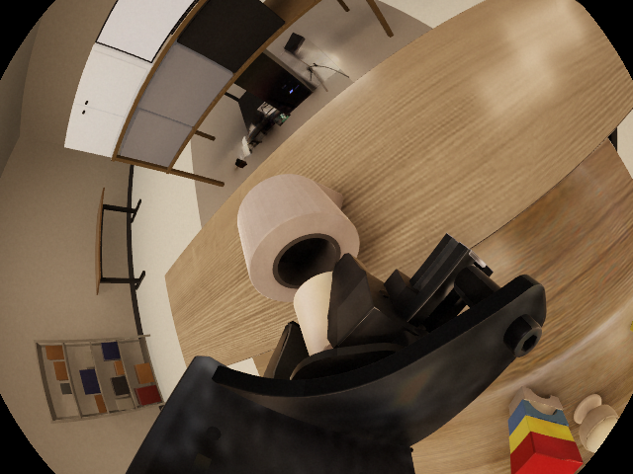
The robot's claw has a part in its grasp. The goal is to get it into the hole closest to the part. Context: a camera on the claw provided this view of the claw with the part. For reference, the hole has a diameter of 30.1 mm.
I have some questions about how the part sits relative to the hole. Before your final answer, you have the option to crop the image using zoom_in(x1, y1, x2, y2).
zoom_in(200, 200, 350, 350)
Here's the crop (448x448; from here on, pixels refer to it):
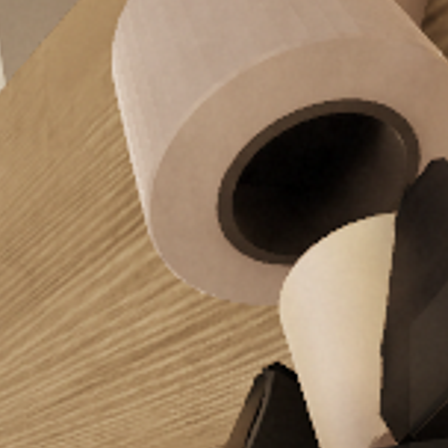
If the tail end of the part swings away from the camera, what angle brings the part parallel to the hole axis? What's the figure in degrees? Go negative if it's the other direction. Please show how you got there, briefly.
If it were straight, the part would be seen about 56° from end-on
It's seen about 50° from end-on
Its tail end leans 56 - 50 = 6° closer to the camera, so its leading end points farther from the camera
=> 6
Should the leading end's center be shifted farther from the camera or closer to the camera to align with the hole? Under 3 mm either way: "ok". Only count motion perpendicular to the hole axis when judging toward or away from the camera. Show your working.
Leading end at (375, 288), hole at (322, 189)
Gap along the axis ≈ 19.9 mm
Pushed straight in, it lands at (327, 198)
Its miss has a component of 10.1 px farther from the camera
Scale that way ≈ 4.17 px/mm
Offset = 10.1 / 4.17 = 2.4 mm
=> ok
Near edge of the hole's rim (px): (289, 127)
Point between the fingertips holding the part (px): (404, 328)
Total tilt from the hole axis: 7°
